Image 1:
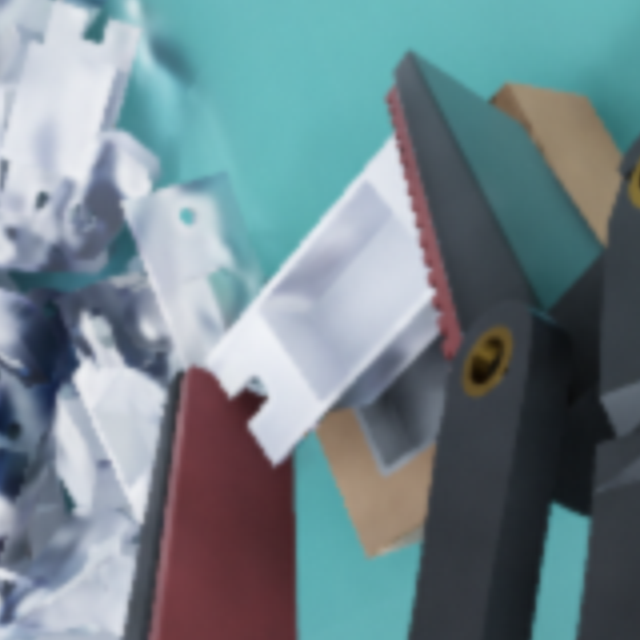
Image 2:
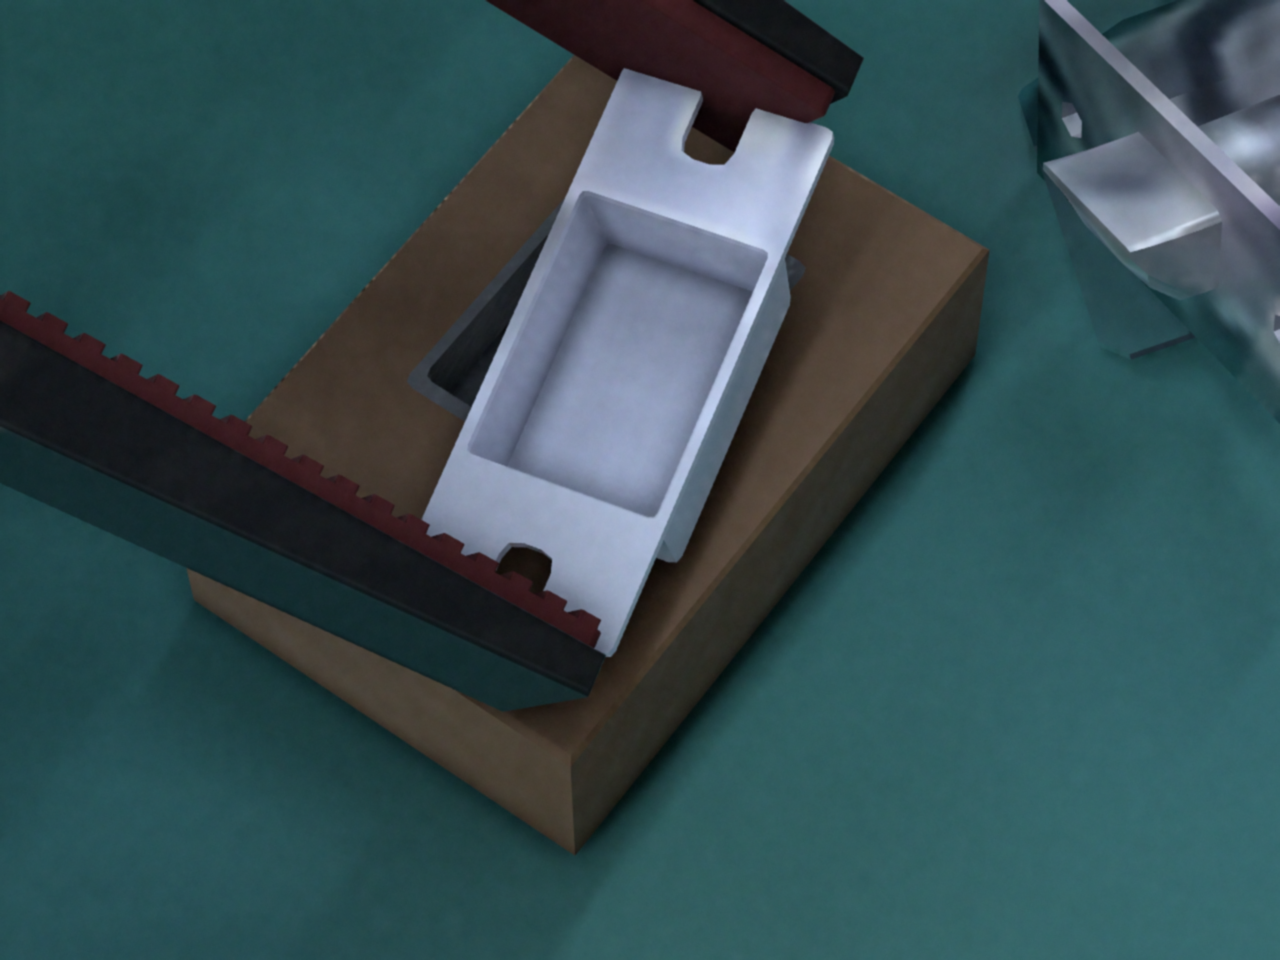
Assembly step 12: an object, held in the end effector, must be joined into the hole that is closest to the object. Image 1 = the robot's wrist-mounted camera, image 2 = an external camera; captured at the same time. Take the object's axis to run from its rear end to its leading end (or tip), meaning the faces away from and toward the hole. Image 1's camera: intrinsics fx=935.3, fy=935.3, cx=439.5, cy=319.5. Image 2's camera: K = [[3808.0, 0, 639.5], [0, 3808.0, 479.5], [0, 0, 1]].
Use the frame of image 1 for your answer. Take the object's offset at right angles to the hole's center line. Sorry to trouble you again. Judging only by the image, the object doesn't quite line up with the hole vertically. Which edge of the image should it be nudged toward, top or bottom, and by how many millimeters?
Bottom, 13 mm
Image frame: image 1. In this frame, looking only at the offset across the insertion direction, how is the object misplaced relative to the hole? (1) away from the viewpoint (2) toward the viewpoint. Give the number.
2
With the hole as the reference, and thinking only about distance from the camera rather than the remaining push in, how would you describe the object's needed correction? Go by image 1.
Further from the camera
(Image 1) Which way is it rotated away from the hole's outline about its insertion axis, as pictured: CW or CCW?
CCW
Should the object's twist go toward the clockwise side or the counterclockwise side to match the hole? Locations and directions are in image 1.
clockwise
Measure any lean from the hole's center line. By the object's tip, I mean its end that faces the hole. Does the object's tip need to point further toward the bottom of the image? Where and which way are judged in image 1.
No
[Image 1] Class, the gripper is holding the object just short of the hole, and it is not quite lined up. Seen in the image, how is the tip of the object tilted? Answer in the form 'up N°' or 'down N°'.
down 5°
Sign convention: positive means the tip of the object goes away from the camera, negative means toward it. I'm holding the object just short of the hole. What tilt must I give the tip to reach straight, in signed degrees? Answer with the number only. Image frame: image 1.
-13
